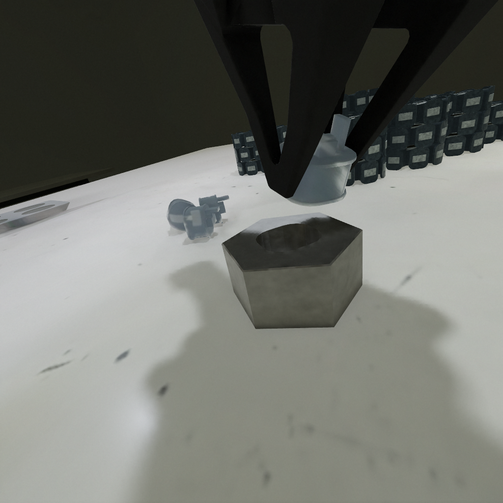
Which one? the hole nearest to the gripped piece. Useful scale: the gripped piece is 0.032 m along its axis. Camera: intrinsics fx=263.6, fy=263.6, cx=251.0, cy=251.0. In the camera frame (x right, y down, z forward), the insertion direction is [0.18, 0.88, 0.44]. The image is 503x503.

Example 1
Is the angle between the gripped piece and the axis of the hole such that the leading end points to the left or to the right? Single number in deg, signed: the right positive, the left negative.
-13

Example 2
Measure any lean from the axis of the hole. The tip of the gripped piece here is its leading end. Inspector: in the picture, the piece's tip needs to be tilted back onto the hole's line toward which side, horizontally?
Right

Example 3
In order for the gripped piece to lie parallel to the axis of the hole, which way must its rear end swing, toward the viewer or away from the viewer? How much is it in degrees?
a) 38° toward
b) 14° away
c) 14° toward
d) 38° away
b

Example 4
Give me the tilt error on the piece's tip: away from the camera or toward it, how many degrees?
Away from the camera, 14°

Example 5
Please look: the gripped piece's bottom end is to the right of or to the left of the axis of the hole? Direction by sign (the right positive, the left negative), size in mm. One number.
13.8
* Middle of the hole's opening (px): (287, 236)
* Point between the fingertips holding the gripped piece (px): (307, 183)
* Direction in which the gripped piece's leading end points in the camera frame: [-0.02, 0.75, 0.66]
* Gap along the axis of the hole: 24.8 mm
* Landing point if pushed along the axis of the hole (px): (313, 234)
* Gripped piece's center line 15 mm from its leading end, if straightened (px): (307, 157)
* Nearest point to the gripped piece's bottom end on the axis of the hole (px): (282, 192)
